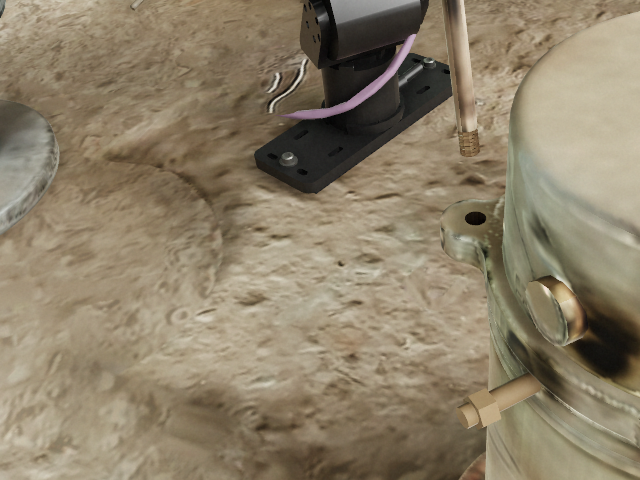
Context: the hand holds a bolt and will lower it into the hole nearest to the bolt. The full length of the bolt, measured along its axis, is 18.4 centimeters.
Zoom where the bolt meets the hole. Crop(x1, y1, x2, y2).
crop(340, 30, 580, 270)
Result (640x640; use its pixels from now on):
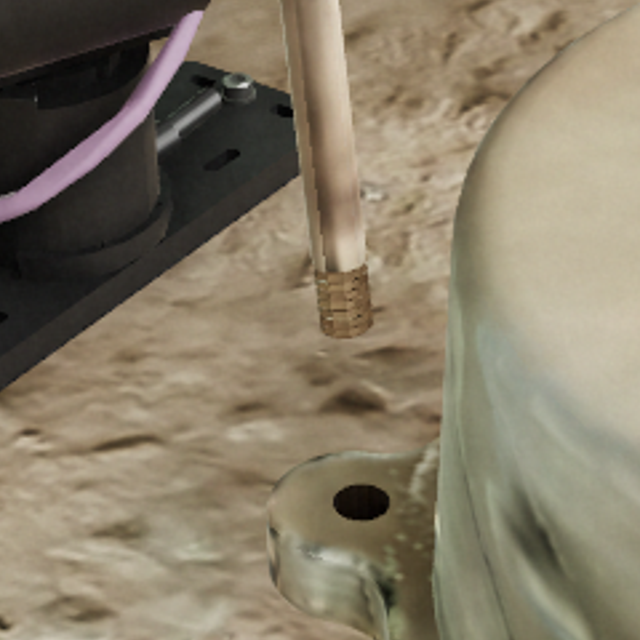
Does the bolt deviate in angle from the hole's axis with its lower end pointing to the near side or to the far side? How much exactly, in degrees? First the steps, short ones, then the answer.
If it were straight, the bolt would be seen about 54° from end-on
It's seen about 64° from end-on
Its top leans 64 - 54 = 10° to the far side, so its lower end points to the near side
Answer: 10° to the near side
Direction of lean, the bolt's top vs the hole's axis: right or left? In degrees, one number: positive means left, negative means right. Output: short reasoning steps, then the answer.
Lower end at (347, 329)
30 mm back along its center line: (312, 36)
If it were straight, that would be at (349, 58)
The difference has a component of 37.2 px left
At about 11.18 px/mm, that's 37.2 / 11.18 = 3.3 mm
Its top leans asin(3.3 / 30) = 6° that way, so its lower end points right
Answer: 6
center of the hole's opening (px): (361, 502)
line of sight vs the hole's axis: 49°
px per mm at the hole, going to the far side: 6.2
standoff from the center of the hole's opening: 21.9 mm
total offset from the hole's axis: 1.8 mm
